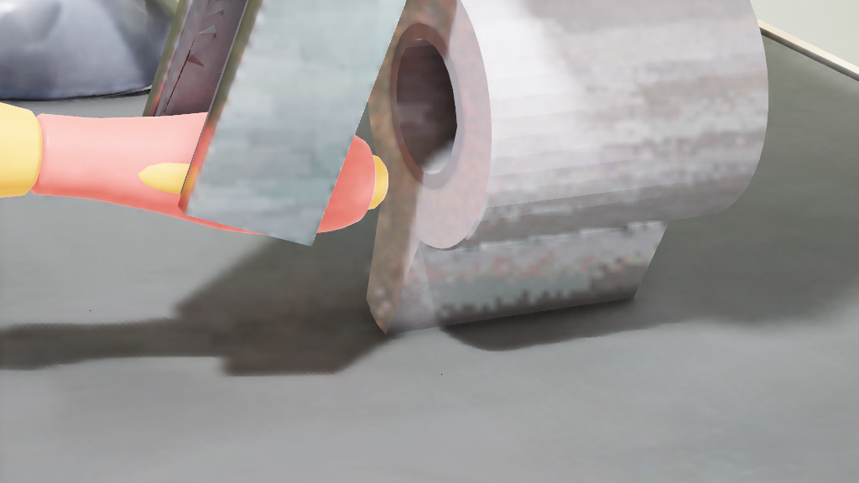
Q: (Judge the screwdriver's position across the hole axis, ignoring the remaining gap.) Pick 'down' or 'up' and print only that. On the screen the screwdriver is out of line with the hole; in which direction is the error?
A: down
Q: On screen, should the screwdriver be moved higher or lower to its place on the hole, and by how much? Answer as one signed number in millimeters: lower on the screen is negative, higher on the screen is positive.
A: +12 mm
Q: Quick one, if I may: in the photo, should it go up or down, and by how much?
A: Up, 12 mm
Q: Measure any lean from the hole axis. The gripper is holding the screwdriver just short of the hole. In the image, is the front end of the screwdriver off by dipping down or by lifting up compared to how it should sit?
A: down
